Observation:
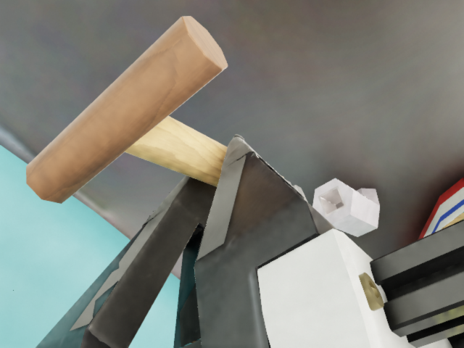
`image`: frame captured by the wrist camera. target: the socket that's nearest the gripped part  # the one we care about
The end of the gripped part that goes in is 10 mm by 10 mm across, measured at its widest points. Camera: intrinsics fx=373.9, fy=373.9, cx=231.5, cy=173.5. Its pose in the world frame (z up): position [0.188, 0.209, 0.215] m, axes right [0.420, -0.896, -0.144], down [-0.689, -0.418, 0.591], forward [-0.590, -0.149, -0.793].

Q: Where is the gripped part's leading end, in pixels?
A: (299, 202)
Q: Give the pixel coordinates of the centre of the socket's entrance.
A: (331, 201)
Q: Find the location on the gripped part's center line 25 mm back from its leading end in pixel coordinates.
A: (274, 191)
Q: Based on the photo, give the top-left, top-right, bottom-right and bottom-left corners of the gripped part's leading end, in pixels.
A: (289, 199), (303, 191), (310, 206), (295, 214)
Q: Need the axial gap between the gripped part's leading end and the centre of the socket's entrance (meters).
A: 0.0348
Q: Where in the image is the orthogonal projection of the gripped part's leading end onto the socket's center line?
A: (299, 184)
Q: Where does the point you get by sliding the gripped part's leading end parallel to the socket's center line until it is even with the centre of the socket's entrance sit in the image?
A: (332, 217)
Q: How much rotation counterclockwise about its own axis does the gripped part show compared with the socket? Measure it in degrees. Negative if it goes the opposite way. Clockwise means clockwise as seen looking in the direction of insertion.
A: 3
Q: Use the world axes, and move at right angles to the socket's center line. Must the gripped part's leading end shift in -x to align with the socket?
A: no
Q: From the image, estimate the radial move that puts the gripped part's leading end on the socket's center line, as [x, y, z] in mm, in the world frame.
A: [4.4, 2.6, -7.5]
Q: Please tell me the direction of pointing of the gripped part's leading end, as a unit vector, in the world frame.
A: [-0.39, -0.75, -0.54]
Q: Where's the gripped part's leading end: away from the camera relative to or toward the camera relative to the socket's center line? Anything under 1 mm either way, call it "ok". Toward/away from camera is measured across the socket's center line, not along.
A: toward
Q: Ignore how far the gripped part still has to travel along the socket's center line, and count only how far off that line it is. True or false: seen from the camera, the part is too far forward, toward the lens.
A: True
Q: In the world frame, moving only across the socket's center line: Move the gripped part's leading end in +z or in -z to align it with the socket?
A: -z
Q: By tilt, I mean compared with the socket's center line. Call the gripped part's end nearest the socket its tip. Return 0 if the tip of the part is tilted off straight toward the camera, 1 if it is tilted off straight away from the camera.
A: 1
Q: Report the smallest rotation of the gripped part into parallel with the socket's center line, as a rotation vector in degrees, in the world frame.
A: [-4, 0, 3]
